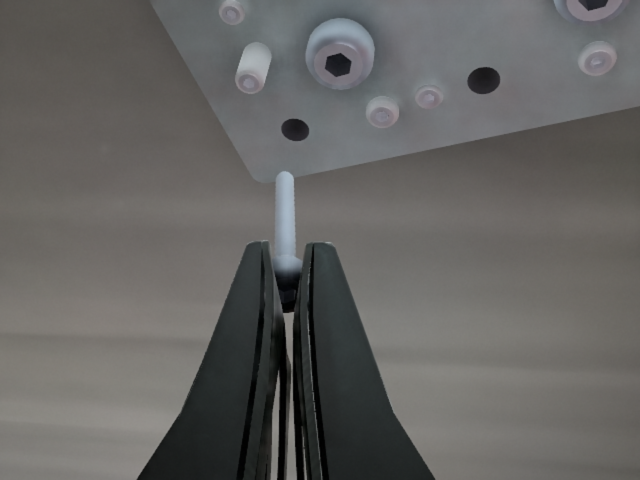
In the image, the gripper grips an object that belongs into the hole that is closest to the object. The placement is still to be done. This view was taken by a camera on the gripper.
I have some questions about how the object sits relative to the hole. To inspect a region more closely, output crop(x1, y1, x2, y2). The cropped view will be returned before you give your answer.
crop(120, 90, 410, 380)
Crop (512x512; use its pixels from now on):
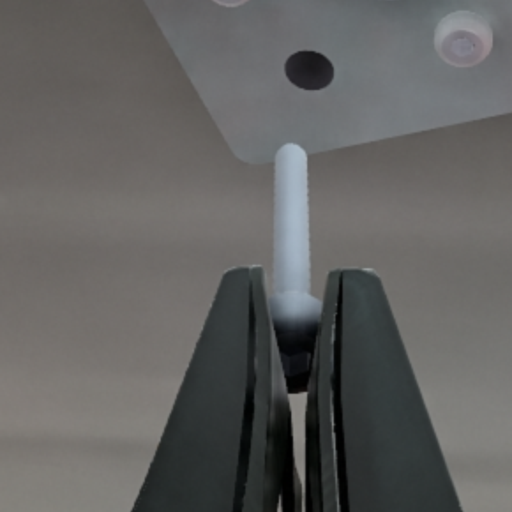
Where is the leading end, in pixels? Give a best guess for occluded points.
(290, 155)
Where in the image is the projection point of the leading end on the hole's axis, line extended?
(287, 168)
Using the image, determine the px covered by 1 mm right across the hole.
8.4
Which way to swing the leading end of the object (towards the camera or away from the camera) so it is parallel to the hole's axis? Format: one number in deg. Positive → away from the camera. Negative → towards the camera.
-18
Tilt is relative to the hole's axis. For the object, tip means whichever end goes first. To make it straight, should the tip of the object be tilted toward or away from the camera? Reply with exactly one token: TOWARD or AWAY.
TOWARD
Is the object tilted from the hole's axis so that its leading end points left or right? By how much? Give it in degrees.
Left, 5 degrees
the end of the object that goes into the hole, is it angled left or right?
left
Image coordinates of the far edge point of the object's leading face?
(288, 170)
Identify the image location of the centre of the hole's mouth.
(309, 70)
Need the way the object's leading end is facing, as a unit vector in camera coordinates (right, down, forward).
[-0.04, -0.50, 0.86]
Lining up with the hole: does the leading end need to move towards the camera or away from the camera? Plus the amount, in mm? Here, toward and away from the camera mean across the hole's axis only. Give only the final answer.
Away, 2.0 mm
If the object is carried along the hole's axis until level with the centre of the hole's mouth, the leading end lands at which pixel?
(312, 57)
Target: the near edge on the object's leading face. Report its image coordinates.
(293, 141)
